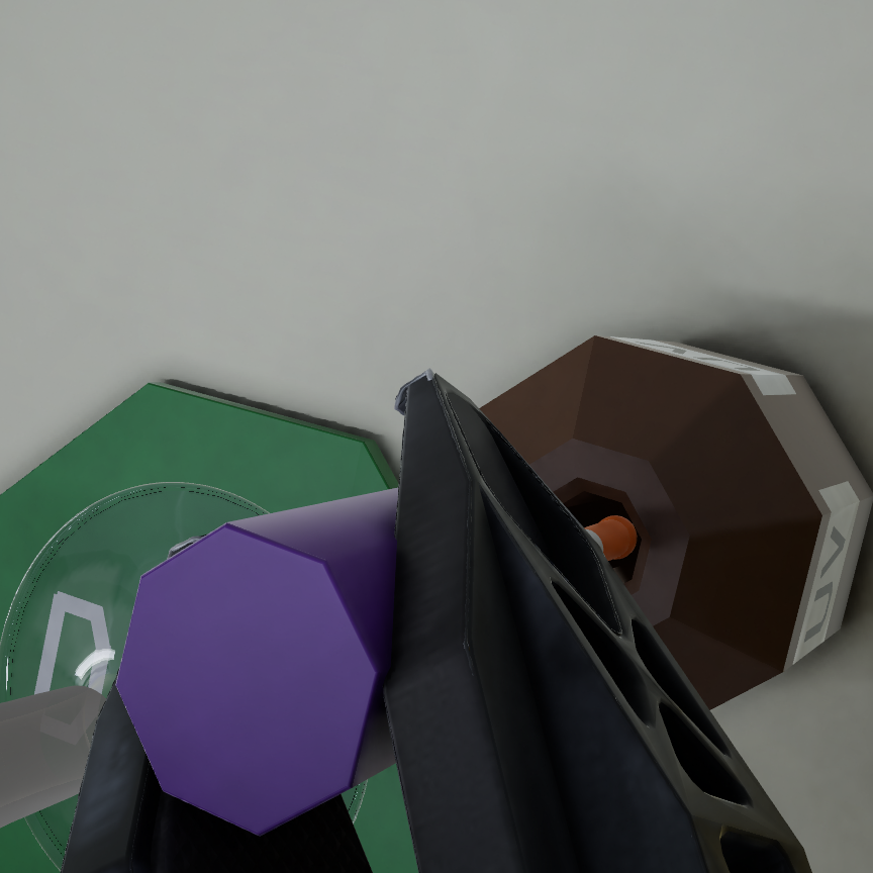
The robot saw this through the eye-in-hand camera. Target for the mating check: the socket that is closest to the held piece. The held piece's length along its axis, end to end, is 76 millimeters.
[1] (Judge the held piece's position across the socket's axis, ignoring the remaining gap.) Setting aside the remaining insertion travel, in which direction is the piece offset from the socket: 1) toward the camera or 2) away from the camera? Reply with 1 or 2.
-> 1
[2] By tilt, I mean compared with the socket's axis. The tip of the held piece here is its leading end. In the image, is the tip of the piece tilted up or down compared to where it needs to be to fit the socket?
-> up
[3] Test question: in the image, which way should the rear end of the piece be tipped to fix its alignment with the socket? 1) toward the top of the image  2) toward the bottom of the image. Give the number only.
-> 1
